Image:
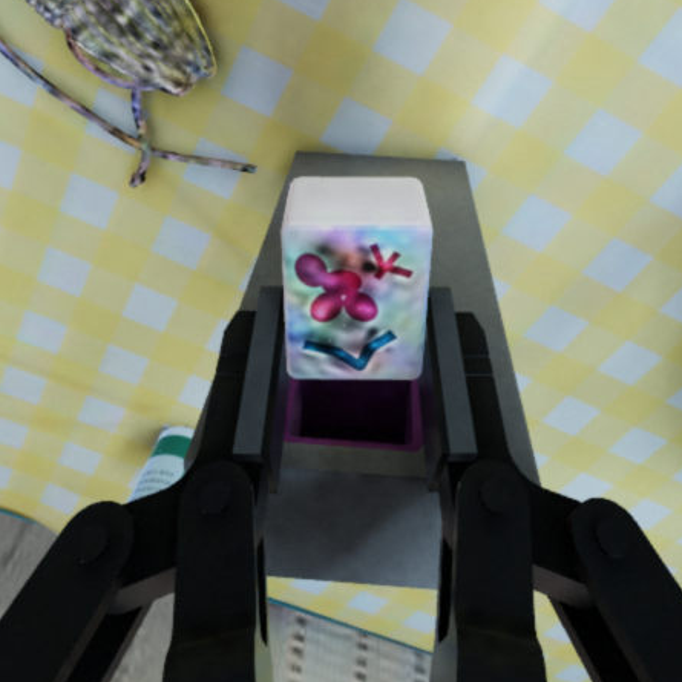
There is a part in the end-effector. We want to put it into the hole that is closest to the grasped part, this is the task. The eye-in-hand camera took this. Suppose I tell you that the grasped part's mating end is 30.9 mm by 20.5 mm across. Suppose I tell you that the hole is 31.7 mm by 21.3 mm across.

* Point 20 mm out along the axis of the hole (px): (355, 349)
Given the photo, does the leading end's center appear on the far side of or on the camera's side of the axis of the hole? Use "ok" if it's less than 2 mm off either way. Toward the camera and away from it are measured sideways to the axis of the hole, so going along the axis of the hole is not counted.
Camera's side
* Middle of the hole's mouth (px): (352, 403)
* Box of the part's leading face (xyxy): [287, 317, 421, 383]
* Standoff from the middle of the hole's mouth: 24 mm
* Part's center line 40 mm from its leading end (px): (360, 208)
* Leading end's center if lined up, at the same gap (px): (356, 336)
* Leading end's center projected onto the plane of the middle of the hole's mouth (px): (351, 415)
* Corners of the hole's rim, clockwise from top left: (300, 367), (410, 375), (412, 445), (287, 435)
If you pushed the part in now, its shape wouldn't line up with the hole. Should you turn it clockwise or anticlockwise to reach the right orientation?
Turn it clockwise.
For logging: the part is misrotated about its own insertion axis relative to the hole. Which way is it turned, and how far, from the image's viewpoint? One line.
counterclockwise 4 degrees
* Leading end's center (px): (354, 348)
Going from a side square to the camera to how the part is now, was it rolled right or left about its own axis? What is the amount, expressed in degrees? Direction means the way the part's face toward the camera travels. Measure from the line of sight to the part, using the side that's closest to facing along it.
Right, 2°
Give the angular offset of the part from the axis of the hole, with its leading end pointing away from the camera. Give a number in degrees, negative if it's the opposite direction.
0
